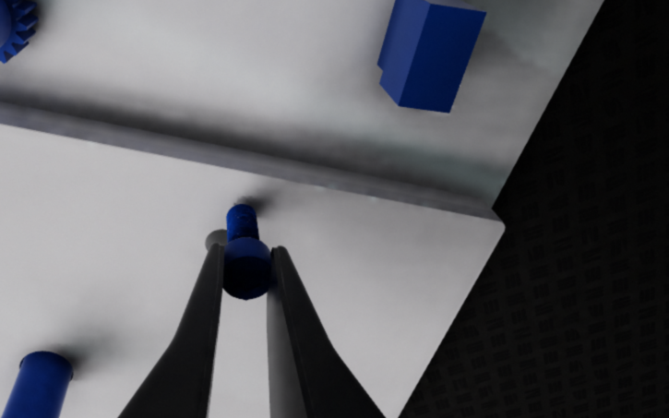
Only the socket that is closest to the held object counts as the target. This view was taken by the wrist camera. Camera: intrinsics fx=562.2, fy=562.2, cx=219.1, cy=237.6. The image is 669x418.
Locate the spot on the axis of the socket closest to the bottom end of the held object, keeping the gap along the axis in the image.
(222,246)

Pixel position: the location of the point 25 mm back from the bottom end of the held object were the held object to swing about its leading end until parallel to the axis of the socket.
(246,270)

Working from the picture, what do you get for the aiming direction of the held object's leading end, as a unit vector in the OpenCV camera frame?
[-0.02, -0.54, 0.84]

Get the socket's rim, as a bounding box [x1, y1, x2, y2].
[205, 229, 238, 257]

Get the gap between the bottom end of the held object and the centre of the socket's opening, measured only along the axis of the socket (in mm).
1.6 mm

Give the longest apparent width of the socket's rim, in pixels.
33 px

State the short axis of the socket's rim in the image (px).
27 px

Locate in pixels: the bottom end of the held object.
(241,215)

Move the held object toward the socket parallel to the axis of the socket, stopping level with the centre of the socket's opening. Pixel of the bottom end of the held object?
(240,212)

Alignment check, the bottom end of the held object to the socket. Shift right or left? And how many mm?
left, 5.7 mm

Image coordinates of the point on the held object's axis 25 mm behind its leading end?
(246,271)

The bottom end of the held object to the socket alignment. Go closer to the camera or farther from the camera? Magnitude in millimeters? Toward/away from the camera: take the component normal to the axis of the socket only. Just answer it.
farther, 9.4 mm

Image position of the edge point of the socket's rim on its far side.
(222,257)

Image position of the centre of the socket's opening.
(221,243)
